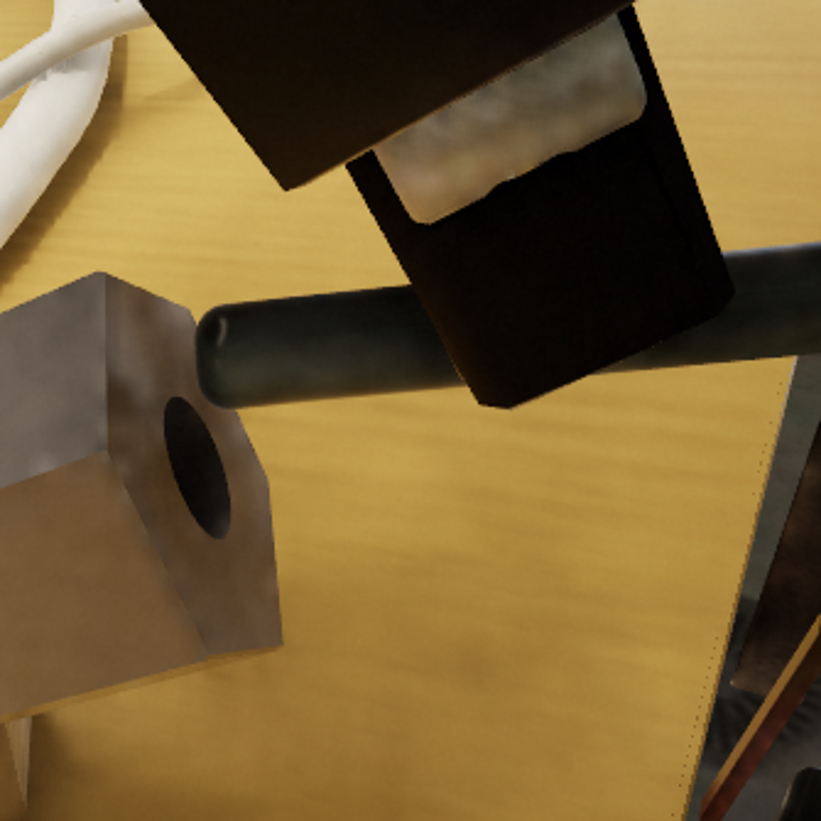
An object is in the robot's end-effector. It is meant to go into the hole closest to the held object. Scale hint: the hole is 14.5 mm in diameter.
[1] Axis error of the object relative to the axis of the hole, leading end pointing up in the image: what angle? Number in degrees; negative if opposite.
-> 15

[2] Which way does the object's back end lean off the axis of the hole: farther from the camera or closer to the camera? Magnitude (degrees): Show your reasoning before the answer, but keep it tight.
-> If it were straight, the object would be seen about 72° from end-on
It's seen about 93° from end-on
Its back end leans 93 - 72 = 21° farther from the camera, so its leading end points closer to the camera
Final answer: Farther, 21°
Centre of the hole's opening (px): (198, 467)
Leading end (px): (196, 360)
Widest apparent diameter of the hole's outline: 149 px
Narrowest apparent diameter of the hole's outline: 49 px
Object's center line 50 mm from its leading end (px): (756, 304)
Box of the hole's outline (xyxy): [163, 396, 231, 538]
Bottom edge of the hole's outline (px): (223, 538)
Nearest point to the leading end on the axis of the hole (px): (231, 455)
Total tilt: 26°
